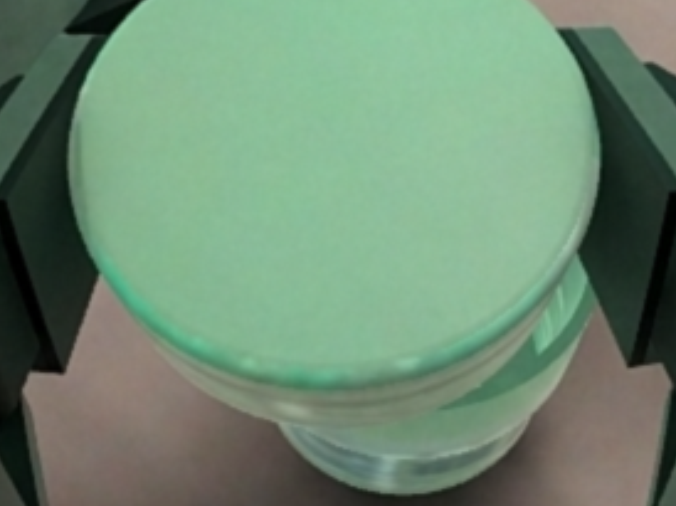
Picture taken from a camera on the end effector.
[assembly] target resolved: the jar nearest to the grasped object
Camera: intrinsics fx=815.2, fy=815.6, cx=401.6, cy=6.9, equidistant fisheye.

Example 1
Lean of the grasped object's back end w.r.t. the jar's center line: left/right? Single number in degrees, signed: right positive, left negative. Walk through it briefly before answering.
Lower end at (337, 204)
20 mm back along its center line: (331, 113)
If it were straight, that would be at (332, 89)
The difference has a component of 0.3 px right
At about 9.79 px/mm, that's 0.3 / 9.79 = 0.0 mm
Its back end leans asin(0.0 / 20) = 0° that way
=> 0
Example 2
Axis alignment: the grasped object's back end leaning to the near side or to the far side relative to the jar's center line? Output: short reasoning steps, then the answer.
If it were straight, the grasped object would be seen about 36° from end-on
It's seen about 27° from end-on
Its back end leans 36 - 27 = 9° to the near side, so its lower end points to the far side
=> Near side
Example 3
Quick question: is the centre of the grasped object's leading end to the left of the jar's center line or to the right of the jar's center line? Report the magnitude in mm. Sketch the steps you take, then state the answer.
Lower end at (337, 204), jar at (412, 229)
Gap along the axis ≈ 7.6 mm
Pushed straight on, it lands at (338, 239)
Its miss has a component of 73.2 px left
Scale that way ≈ 7.77 px/mm
Offset = 73.2 / 7.77 = 9.4 mm
=> 9.4 mm left
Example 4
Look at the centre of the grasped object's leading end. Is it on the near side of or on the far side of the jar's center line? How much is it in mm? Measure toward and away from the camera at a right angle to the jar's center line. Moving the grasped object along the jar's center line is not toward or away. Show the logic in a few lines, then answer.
Lower end at (337, 204), jar at (412, 229)
Gap along the axis ≈ 7.6 mm
Pushed straight on, it lands at (338, 239)
Its miss has a component of 11.5 px to the near side
Scale that way ≈ 6.36 px/mm
Offset = 11.5 / 6.36 = 1.8 mm
=> 1.8 mm to the near side
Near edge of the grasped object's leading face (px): (328, 430)
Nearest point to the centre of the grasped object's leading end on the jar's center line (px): (414, 194)
